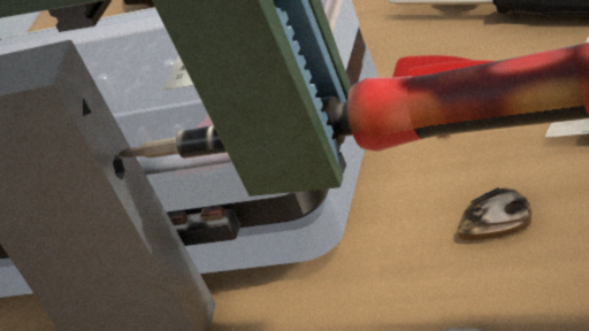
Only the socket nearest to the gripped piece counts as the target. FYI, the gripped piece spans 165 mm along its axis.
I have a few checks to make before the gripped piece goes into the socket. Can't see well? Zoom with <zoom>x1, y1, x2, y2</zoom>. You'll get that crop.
<zoom>80, 90, 230, 240</zoom>
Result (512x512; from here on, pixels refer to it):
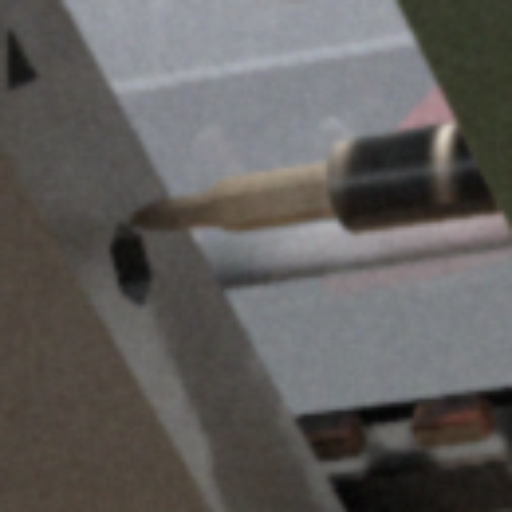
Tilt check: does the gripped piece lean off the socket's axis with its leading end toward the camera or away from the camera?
Away
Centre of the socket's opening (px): (131, 264)
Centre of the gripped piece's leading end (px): (131, 221)
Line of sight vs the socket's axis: 64.7°
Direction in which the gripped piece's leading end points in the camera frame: [-0.91, 0.13, 0.39]
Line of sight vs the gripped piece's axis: 59.7°
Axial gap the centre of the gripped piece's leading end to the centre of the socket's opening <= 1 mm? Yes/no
Yes
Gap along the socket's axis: 0 mm
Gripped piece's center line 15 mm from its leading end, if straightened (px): (314, 186)
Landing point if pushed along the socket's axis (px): (128, 221)
